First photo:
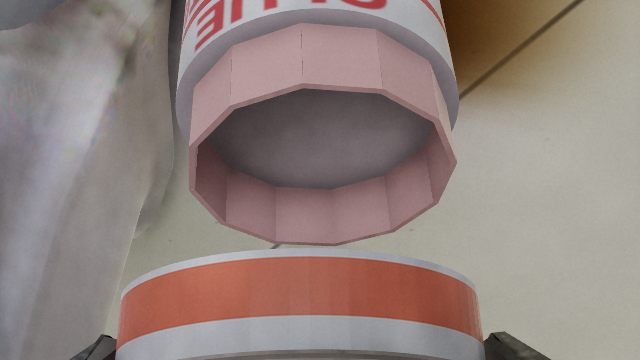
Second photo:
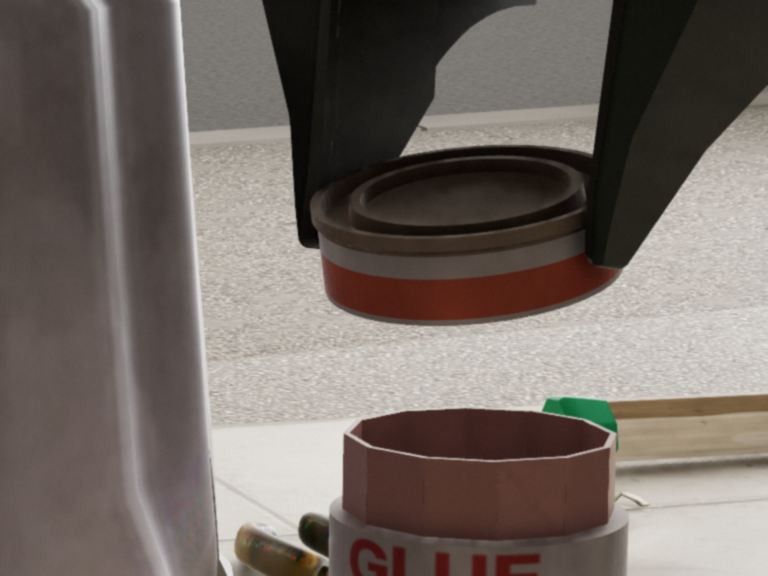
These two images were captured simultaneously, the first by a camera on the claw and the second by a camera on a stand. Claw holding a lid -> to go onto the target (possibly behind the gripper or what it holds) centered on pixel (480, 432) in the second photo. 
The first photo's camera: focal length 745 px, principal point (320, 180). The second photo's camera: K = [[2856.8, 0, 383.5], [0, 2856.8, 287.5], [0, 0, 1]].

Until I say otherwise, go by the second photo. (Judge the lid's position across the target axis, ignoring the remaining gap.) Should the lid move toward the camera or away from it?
toward
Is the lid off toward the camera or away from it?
away
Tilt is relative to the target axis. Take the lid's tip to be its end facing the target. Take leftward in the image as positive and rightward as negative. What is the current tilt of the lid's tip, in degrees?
-6.6°
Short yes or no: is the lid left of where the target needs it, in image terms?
Yes
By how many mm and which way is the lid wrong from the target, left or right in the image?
2.4 mm left
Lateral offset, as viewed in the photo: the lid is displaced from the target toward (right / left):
Left
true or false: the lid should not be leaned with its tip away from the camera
true
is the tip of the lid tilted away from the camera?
yes
